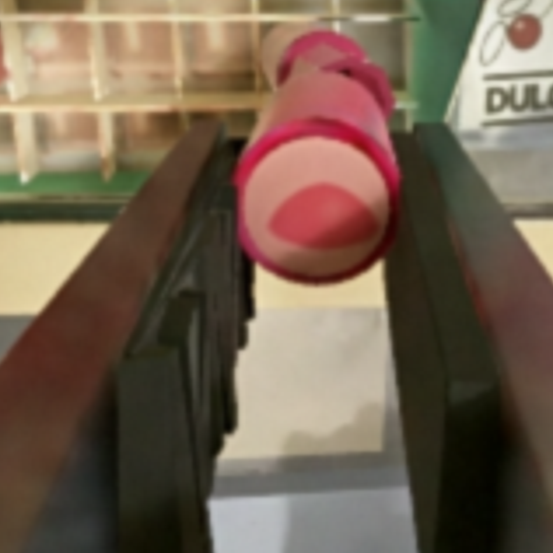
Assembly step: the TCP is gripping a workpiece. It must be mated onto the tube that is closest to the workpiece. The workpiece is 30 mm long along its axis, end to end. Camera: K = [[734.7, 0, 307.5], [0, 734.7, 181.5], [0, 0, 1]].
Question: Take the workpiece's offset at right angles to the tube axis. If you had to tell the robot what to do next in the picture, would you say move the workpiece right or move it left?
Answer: I'd say move it right.
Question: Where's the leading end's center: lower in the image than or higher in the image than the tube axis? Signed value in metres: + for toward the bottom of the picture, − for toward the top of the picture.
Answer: 0.0036
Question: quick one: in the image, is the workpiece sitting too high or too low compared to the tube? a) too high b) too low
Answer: b
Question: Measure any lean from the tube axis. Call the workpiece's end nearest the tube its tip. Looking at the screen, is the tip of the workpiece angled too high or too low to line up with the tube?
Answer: Too high
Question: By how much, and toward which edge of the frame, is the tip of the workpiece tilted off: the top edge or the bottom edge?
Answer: 3° toward the top edge
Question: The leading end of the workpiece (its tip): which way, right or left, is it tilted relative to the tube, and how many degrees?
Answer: Right, 8°
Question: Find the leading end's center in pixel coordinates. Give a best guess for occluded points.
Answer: (321, 134)
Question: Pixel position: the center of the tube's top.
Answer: (350, 102)
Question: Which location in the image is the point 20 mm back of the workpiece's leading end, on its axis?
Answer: (318, 177)
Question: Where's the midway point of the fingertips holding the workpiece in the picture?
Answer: (319, 204)
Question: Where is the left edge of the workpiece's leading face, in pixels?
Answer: (258, 133)
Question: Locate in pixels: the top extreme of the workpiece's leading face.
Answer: (321, 71)
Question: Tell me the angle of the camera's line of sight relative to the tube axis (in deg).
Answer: 13
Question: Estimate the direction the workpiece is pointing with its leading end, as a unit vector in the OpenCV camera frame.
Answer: [0.03, -0.29, 0.96]
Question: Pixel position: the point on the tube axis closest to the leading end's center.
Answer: (355, 107)
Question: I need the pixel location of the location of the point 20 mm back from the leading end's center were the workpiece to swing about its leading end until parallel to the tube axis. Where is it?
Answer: (345, 168)
